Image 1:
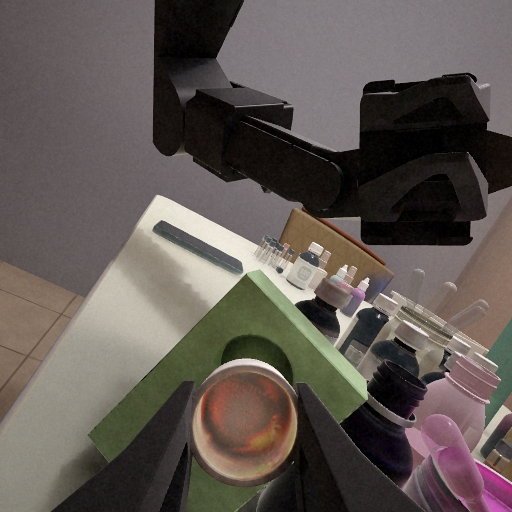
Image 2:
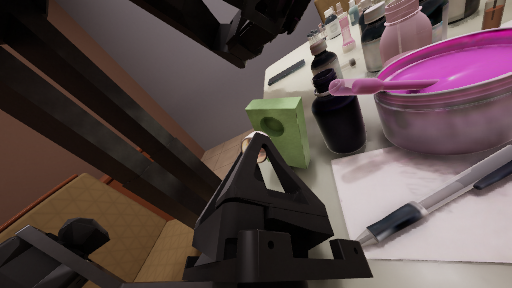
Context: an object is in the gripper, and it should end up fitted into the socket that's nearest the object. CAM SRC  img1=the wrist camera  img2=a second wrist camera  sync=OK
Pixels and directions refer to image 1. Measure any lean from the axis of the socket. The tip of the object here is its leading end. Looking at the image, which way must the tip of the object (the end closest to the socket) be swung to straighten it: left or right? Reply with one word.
right
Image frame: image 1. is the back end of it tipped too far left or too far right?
right
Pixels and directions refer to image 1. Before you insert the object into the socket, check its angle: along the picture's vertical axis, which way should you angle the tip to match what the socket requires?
Up
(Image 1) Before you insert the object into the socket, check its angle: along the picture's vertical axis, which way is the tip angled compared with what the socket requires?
Down
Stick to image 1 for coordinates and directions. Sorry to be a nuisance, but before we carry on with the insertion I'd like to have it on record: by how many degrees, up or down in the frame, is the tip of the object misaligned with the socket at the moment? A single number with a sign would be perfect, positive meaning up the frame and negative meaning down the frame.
-7°
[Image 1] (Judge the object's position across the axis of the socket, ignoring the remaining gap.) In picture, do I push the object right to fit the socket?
No
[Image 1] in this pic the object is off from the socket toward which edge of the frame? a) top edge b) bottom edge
a
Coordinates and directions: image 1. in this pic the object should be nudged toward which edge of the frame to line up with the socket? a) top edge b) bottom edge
b
